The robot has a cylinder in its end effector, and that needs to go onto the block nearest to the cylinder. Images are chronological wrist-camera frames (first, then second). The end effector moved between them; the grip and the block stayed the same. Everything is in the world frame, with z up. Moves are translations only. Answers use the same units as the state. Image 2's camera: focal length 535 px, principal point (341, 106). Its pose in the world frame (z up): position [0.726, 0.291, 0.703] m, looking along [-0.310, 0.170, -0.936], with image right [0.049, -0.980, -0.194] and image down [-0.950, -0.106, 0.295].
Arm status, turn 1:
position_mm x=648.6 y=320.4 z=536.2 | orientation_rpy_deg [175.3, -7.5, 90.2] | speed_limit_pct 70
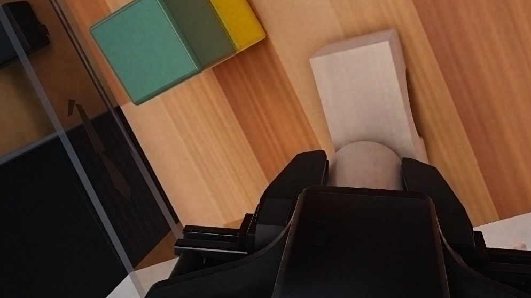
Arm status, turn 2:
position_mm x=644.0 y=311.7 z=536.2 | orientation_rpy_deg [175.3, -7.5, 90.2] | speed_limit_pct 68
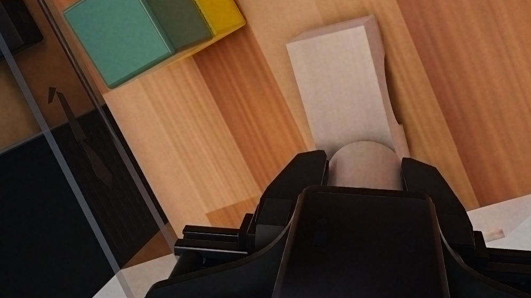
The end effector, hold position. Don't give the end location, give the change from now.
x=0.0 y=0.0 z=0.0
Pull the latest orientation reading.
[175.3, -7.5, 90.2]
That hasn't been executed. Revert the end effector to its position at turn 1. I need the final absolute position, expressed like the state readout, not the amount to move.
x=648.6 y=320.4 z=536.2
